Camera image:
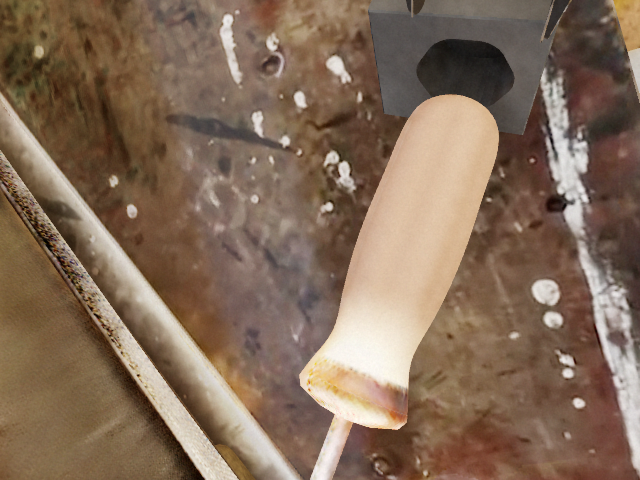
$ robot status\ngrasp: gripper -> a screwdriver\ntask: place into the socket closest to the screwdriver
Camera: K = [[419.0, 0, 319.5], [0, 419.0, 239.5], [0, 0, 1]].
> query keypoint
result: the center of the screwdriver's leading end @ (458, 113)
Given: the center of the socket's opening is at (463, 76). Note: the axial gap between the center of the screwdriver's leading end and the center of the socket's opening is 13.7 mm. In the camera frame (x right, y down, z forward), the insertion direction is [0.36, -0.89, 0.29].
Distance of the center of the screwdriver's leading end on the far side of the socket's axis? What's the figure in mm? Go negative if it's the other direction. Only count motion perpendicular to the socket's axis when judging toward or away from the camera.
+2
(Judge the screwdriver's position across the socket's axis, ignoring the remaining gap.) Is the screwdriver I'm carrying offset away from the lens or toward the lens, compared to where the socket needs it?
It's offset away from the lens.
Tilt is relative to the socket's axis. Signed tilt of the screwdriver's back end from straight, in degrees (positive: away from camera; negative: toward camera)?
+2°
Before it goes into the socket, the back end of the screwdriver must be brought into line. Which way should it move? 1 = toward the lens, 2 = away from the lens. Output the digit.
1
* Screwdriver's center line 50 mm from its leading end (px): (410, 243)
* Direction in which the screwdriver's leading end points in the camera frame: [0.38, -0.89, 0.25]
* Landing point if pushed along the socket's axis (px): (469, 81)
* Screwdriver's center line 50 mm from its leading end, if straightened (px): (415, 243)
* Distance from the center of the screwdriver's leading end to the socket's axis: 3 mm
